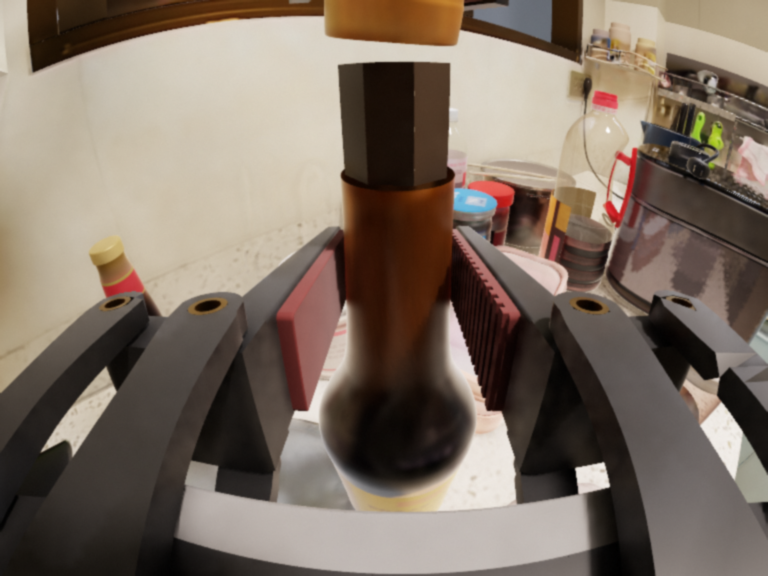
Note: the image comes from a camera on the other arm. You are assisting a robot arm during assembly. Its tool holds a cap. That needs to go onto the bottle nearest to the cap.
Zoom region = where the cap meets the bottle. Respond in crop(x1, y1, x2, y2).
crop(310, 0, 500, 190)
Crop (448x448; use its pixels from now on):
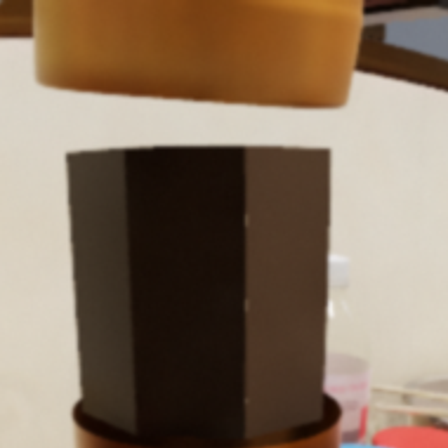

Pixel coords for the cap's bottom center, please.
[191, 86]

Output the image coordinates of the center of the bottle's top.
[202, 146]

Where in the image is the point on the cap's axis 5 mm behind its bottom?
[194, 43]

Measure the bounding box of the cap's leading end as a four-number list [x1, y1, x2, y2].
[34, 73, 347, 110]

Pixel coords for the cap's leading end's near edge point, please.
[187, 101]

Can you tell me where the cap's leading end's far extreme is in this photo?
[194, 76]

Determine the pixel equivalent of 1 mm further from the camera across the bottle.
0.2

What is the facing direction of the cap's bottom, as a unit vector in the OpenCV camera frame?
[-0.07, 0.69, 0.72]

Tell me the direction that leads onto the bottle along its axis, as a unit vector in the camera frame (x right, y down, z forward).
[0.03, 0.81, 0.58]

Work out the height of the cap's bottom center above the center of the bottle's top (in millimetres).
6.9

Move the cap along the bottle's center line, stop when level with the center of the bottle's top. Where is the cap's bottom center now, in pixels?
[192, 146]

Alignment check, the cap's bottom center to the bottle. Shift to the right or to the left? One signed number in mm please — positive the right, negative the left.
1.0

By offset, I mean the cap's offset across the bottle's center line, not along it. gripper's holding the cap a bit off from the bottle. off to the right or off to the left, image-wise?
to the left

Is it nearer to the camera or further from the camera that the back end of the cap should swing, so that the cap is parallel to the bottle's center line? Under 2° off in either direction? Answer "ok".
further

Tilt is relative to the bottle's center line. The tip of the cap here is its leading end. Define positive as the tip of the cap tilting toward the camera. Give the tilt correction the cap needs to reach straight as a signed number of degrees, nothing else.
10

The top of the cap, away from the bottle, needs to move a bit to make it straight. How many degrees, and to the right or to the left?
6° to the left

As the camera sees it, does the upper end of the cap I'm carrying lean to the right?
Yes
